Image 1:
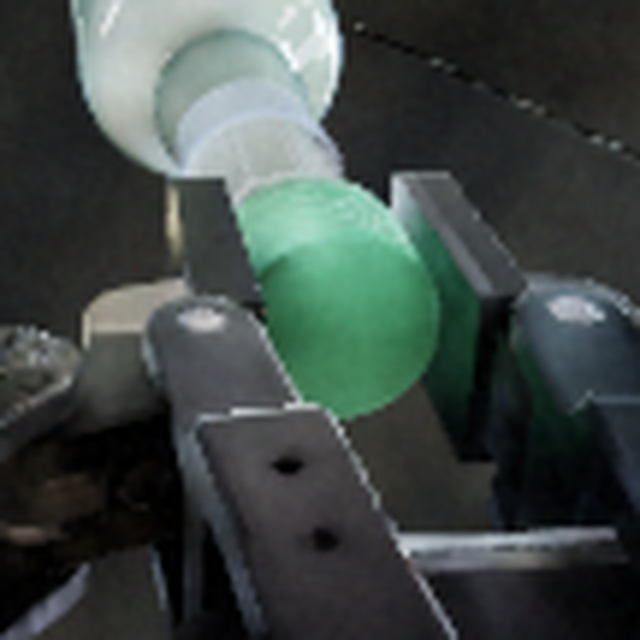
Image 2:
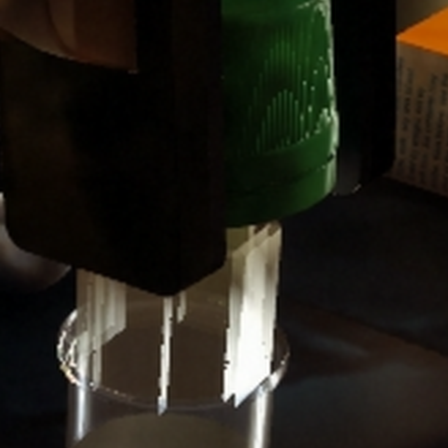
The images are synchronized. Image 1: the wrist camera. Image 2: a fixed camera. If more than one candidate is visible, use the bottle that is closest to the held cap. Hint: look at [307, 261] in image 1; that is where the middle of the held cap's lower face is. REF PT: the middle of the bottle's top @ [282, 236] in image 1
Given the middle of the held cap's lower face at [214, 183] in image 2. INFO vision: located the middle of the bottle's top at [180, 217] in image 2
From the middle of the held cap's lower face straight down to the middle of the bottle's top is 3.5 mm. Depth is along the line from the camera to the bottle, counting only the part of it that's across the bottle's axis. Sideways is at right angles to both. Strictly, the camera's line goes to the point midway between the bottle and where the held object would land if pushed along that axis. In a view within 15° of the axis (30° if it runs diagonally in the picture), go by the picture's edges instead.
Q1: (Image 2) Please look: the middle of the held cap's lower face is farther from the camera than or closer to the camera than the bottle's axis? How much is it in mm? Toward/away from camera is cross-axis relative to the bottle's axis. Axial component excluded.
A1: 1.1 mm farther

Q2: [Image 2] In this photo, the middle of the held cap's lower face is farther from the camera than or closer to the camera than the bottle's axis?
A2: Farther

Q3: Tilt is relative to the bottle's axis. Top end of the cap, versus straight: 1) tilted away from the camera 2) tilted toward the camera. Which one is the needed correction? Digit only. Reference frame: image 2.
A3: 2

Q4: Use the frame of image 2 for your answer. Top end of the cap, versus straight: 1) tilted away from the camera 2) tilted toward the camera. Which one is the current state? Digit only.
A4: 1

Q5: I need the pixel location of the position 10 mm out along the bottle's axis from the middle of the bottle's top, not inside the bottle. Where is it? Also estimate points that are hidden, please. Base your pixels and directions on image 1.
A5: [297, 274]

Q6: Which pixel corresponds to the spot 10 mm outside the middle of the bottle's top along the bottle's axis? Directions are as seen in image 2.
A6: [185, 128]

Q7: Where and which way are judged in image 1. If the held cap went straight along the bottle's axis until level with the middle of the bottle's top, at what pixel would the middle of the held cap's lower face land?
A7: [301, 248]

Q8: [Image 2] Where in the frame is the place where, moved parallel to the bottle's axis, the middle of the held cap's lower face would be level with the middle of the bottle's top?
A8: [212, 214]

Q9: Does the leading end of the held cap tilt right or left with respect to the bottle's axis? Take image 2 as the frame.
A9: Right

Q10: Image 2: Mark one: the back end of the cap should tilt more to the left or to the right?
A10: right

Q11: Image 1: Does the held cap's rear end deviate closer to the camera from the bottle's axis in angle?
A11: Yes

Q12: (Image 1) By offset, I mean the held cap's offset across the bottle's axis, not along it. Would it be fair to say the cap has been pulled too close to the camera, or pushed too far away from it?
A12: pushed

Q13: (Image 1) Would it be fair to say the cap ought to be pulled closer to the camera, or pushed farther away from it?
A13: pulled
